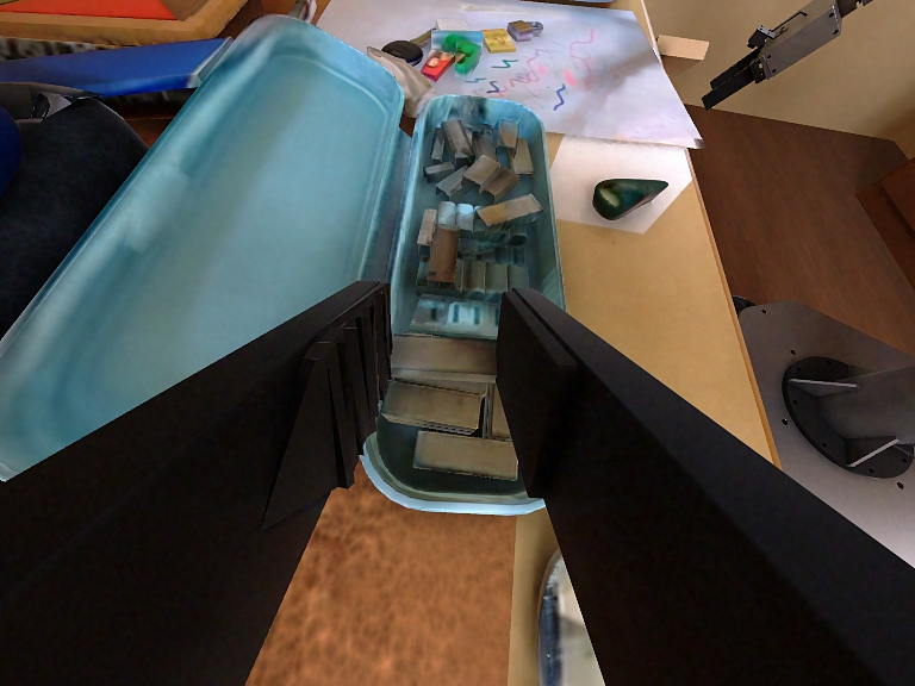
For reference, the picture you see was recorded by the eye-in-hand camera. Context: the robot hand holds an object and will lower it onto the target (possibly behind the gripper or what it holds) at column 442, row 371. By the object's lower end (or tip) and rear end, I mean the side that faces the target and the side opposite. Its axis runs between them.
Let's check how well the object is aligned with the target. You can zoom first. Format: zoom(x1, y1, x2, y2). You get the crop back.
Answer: zoom(360, 320, 530, 490)
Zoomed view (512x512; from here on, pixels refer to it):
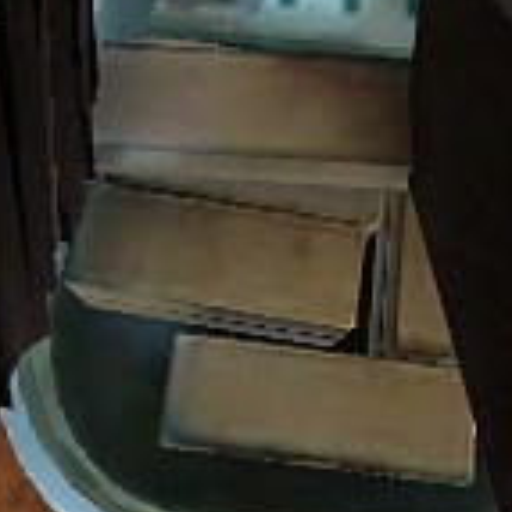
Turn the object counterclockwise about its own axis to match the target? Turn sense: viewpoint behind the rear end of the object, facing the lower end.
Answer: no
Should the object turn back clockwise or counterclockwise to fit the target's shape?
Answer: clockwise
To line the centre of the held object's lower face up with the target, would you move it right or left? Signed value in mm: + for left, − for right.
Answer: +0.4
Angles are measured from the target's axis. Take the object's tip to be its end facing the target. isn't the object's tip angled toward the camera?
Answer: yes
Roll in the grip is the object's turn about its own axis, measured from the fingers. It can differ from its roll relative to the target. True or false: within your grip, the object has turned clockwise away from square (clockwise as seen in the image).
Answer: True
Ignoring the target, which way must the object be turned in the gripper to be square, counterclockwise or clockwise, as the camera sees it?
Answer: It must be turned counterclockwise in the gripper.
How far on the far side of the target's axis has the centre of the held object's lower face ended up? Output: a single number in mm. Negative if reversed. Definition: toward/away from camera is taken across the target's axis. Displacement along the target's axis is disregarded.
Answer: +0.4
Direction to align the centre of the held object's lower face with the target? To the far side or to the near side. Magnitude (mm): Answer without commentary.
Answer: 0.4 mm to the near side
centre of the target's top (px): (248, 155)
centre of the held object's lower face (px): (254, 128)
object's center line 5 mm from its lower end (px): (255, 107)
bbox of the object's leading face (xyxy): [93, 70, 406, 189]
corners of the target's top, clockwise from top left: (121, 86), (392, 132), (382, 228), (97, 180)
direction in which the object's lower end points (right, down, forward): [-0.06, 0.48, 0.87]
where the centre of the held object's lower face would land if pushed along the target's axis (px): (252, 152)
